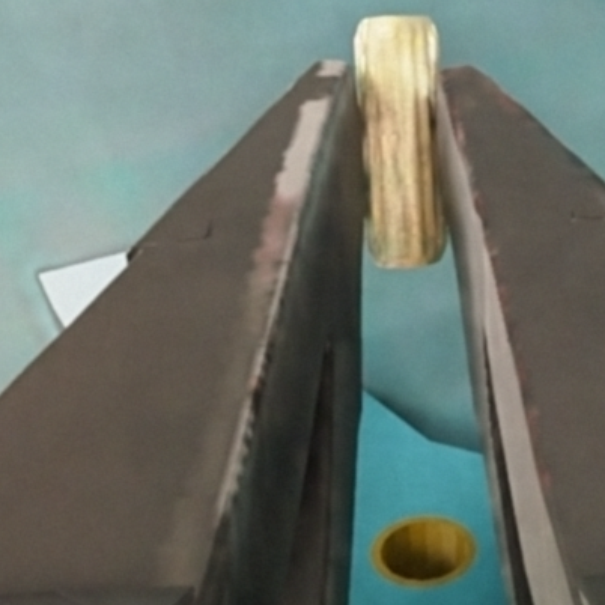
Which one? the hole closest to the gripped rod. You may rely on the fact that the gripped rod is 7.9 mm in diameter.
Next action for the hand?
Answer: Tilt the gripped rod's back end 14 deg nearer to the camera, pivoting on its leading end. Then slide it straight in.
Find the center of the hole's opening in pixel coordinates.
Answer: (423, 549)
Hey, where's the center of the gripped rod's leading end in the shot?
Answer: (408, 261)
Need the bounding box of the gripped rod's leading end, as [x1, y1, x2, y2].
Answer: [368, 255, 448, 268]
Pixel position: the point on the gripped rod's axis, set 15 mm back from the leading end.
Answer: (400, 108)
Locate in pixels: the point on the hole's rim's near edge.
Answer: (425, 580)
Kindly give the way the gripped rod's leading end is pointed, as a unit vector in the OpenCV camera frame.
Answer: [0.05, 1.00, 0.06]
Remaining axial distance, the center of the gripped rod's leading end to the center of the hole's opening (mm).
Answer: 34 mm
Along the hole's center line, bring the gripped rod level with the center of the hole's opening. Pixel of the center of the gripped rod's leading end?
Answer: (426, 550)
